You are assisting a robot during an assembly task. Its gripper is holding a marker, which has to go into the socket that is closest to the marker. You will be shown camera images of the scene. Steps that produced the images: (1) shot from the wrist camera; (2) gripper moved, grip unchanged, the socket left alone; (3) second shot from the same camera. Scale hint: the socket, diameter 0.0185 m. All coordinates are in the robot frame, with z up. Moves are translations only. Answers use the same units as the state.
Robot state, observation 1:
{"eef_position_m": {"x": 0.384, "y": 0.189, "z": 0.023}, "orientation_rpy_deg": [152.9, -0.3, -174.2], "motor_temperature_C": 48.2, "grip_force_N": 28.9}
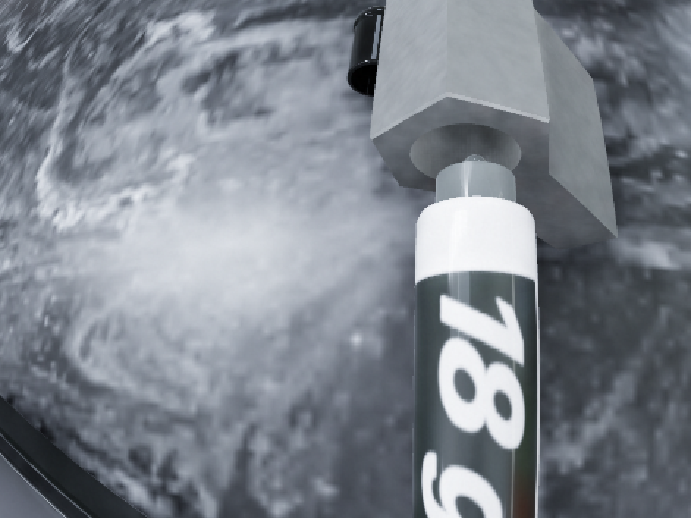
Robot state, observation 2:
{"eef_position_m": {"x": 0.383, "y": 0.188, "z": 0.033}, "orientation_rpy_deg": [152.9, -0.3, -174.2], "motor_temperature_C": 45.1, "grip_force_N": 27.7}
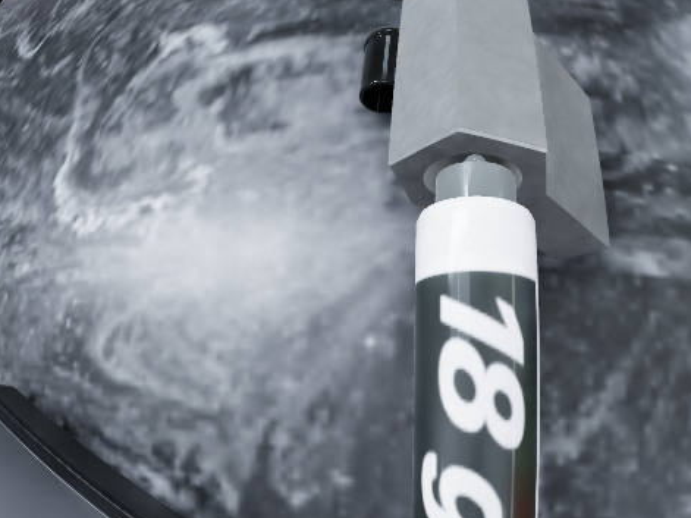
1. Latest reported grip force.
27.7 N
